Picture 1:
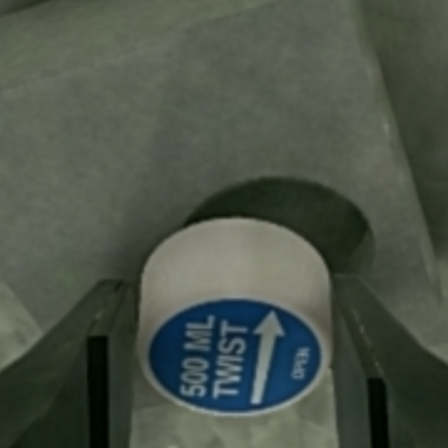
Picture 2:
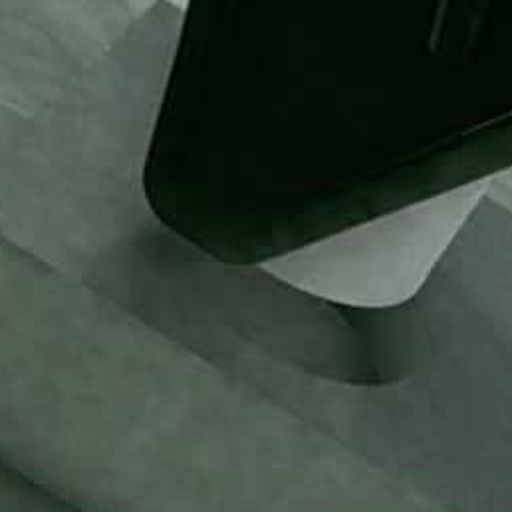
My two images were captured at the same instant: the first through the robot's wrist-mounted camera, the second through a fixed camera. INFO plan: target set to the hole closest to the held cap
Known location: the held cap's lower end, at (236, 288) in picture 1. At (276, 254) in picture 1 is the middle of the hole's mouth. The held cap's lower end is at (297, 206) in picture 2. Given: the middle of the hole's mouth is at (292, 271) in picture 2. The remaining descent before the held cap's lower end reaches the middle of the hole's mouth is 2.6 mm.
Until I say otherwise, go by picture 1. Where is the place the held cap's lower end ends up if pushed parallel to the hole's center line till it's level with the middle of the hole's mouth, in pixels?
(236, 277)
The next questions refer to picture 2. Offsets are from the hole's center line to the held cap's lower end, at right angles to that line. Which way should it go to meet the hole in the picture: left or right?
Right
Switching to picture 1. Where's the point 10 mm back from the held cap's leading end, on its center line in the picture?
(235, 335)
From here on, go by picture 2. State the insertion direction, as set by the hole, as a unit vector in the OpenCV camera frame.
[-0.45, 0.76, 0.46]
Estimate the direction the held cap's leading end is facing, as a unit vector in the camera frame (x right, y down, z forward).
[-0.45, 0.75, 0.48]
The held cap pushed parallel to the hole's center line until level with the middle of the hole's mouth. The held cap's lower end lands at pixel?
(285, 225)
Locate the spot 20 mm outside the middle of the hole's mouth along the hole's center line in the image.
(395, 114)
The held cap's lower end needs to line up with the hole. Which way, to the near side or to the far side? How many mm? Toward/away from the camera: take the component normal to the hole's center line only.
Near side, 7.6 mm
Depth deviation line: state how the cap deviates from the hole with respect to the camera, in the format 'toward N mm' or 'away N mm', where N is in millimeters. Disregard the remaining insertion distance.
away 7.6 mm
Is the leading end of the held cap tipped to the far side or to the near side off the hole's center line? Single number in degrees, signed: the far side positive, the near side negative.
+0.8
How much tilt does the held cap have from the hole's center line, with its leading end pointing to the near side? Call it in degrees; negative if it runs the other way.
-0.8
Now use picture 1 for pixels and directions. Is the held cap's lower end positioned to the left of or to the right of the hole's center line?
Left
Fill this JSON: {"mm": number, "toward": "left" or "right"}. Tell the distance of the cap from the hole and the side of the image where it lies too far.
{"mm": 6.4, "toward": "left"}
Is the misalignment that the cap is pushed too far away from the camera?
Yes
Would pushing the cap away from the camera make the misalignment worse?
Yes
